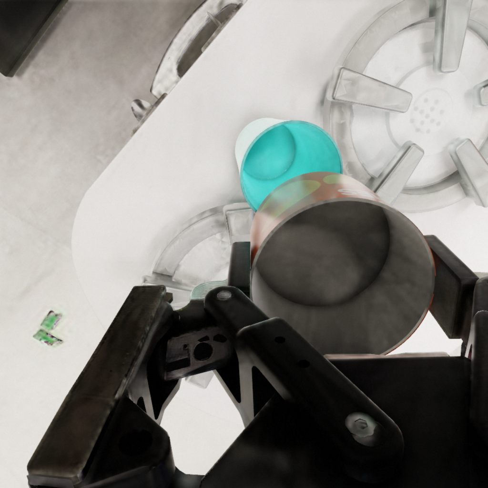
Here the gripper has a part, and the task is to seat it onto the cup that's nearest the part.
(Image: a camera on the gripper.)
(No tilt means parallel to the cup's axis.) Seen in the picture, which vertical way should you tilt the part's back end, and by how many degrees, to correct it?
Down, 4°
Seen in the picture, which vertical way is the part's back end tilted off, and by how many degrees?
Up, 4°
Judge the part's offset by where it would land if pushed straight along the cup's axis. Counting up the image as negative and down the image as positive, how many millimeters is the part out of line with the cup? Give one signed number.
+29.5 mm
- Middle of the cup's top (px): (292, 175)
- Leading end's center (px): (318, 239)
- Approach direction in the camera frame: [-0.13, -0.38, 0.92]
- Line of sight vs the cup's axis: 19 deg
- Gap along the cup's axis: 7.5 mm
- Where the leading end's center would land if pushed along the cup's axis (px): (313, 233)
